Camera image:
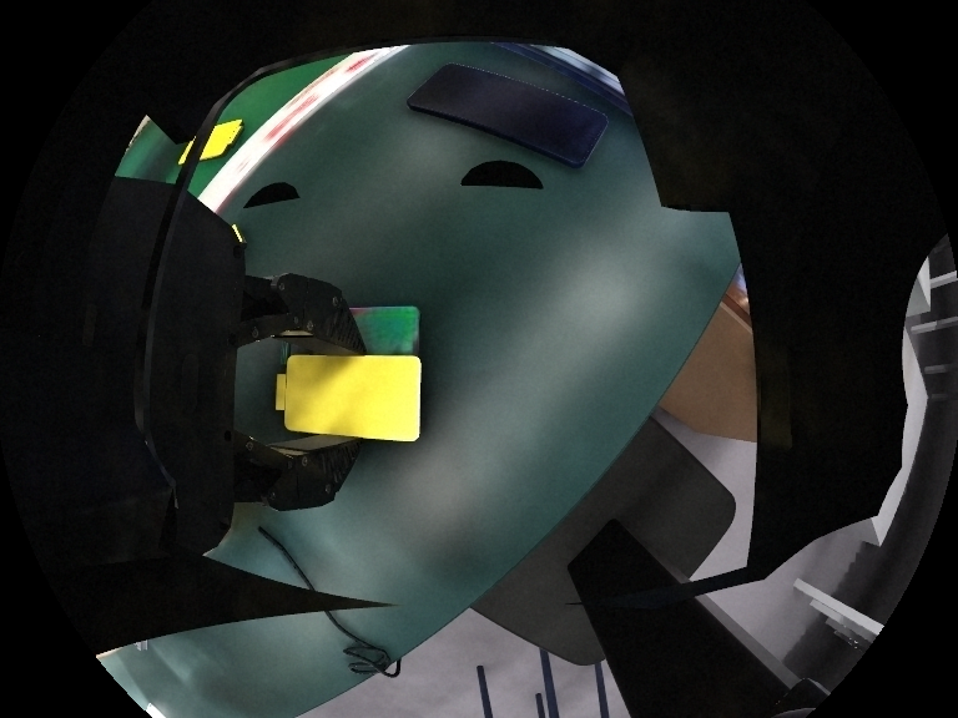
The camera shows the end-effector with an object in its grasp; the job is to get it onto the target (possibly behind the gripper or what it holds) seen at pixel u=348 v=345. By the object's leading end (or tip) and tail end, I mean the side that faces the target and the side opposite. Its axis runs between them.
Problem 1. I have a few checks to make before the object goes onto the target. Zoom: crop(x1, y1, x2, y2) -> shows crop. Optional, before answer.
crop(220, 210, 550, 540)
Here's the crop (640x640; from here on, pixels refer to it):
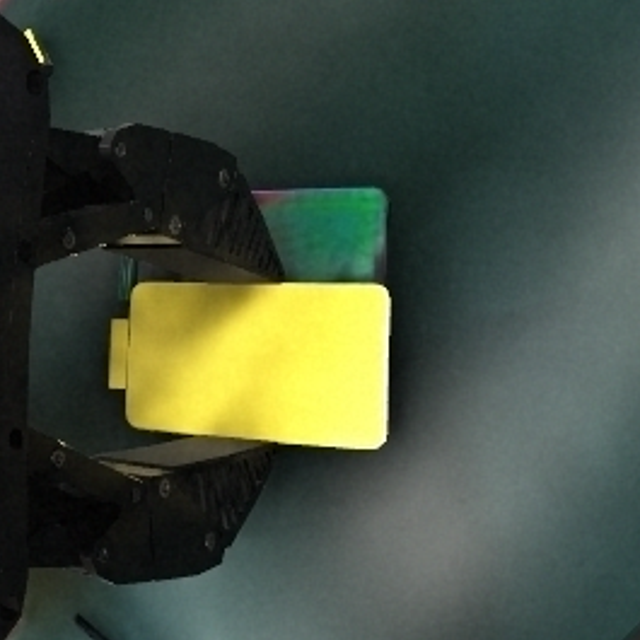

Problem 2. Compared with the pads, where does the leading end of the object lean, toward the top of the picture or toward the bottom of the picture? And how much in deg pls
Hard to tell from this view: probably between 51.0 degrees up and 14.0 degrees down. A closer look or another angle would help.

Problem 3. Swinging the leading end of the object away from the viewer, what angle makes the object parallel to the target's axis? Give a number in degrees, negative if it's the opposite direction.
0.8

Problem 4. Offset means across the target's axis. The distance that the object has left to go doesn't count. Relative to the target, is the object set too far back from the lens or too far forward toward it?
Too far forward toward the lens, 7.1 mm.

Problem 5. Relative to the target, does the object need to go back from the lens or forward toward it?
Back from the lens, 7.1 mm.

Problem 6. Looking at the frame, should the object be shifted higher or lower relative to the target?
Higher

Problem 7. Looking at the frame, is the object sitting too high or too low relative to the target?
Too low
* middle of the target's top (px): [250, 263]
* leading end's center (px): [246, 361]
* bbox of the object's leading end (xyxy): [127, 282, 391, 449]
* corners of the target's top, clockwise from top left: [142, 196], [388, 185], [383, 341], [132, 334]
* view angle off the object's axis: 25.4 degrees
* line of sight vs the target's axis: 25.8 degrees
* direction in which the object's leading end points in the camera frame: [0.05, 0.13, 0.99]
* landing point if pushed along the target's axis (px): [254, 361]
